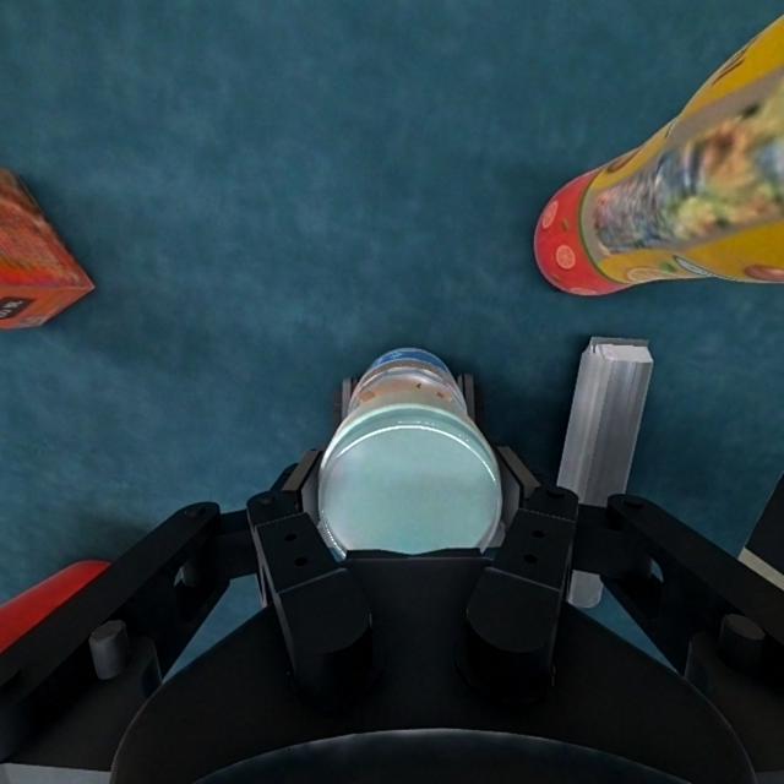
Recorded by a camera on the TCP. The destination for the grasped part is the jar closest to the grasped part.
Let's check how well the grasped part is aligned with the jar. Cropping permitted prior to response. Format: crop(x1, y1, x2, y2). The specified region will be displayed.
crop(210, 320, 530, 640)
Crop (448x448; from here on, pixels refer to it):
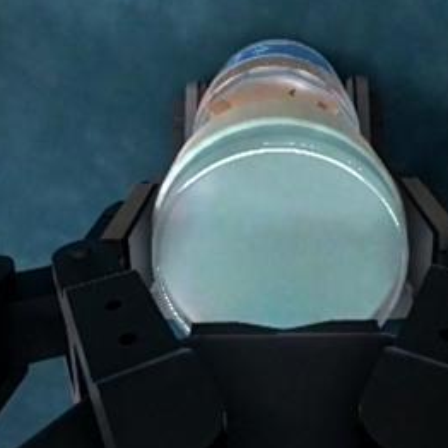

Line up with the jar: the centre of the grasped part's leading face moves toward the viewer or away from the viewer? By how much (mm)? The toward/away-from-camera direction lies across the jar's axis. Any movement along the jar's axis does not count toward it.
6.3 mm toward

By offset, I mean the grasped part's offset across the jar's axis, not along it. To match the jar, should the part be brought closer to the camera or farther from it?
Closer

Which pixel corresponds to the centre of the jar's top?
(275,159)

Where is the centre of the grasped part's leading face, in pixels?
(276,208)

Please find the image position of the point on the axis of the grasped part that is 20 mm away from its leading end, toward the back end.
(278,239)

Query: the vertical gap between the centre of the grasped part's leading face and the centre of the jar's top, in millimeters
25.9

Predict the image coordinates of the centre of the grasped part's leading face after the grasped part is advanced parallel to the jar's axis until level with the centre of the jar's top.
(276,176)
